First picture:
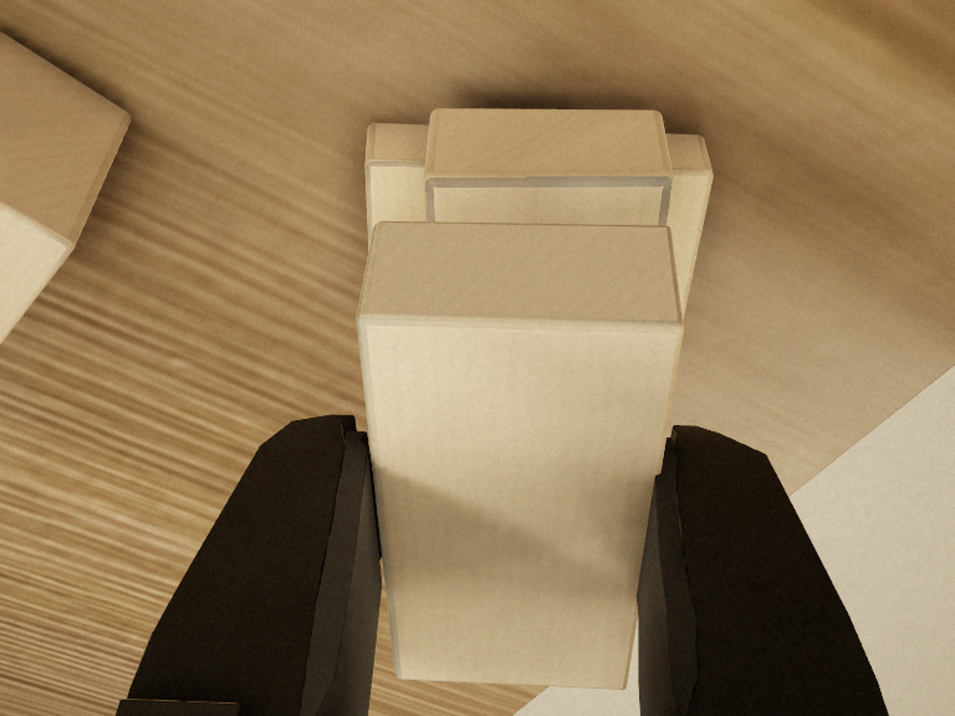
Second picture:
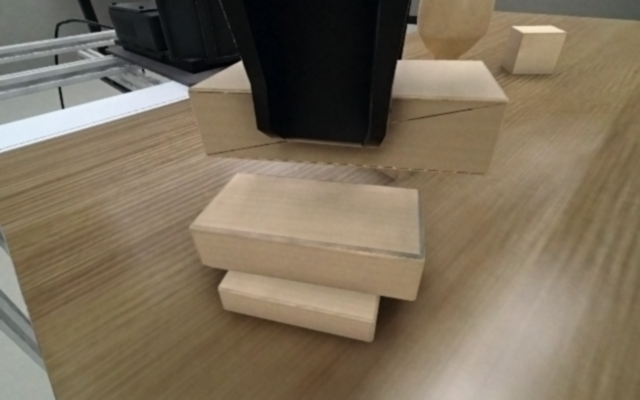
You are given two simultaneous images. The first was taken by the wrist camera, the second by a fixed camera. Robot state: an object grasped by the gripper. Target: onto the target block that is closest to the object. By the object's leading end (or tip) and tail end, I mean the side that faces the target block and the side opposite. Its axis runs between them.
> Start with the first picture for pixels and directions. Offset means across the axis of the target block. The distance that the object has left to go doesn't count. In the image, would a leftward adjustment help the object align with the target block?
No

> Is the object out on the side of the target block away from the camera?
No

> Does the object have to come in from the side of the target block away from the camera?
No

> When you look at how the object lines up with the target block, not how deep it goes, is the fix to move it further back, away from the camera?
Yes
